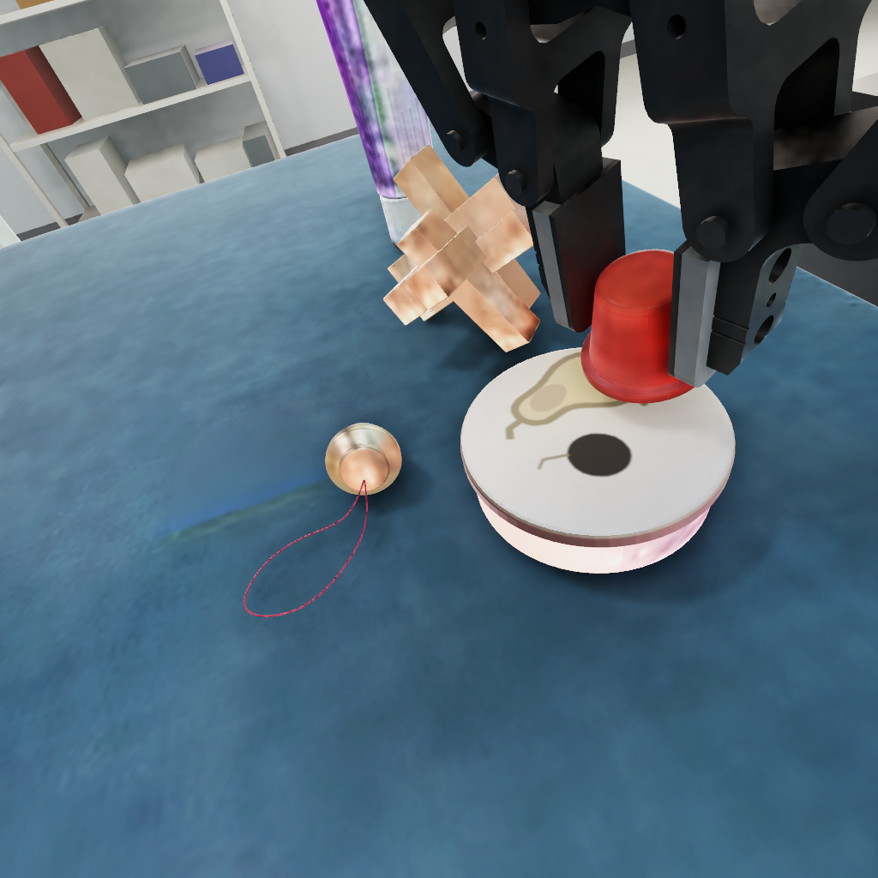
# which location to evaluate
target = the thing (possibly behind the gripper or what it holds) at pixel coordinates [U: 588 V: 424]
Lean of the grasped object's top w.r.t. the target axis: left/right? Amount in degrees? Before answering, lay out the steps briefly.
Bottom at [645, 354]
20 mm back along its center line: [644, 298]
If it were straight, that would be at [653, 289]
The difference has a component of 8.7 px left
At about 4.44 px/mm, that's 8.7 / 4.44 = 2.0 mm
Its top leans asin(2.0 / 20) = 6° that way, so its bottom points right
Answer: left, 6°
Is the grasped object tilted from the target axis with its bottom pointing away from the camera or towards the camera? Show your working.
If it were straight, the grasped object would be seen about 52° from end-on
It's seen about 42° from end-on
Its top leans 52 - 42 = 10° towards the camera, so its bottom points away from the camera
Answer: away
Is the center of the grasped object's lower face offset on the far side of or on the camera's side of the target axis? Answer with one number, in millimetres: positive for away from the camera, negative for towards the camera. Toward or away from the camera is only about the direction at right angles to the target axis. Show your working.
Bottom at [645, 354], target at [588, 424]
Gap along the axis ≈ 10.5 mm
Pushed straight on, it lands at [641, 384]
Its miss has a component of 42.4 px away from the camera
Scale that way ≈ 2.44 px/mm
Offset = 42.4 / 2.44 = 17.4 mm
Answer: 17.4
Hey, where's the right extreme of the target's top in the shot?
[735, 432]
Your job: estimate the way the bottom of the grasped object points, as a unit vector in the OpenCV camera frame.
[0.33, 0.55, 0.77]
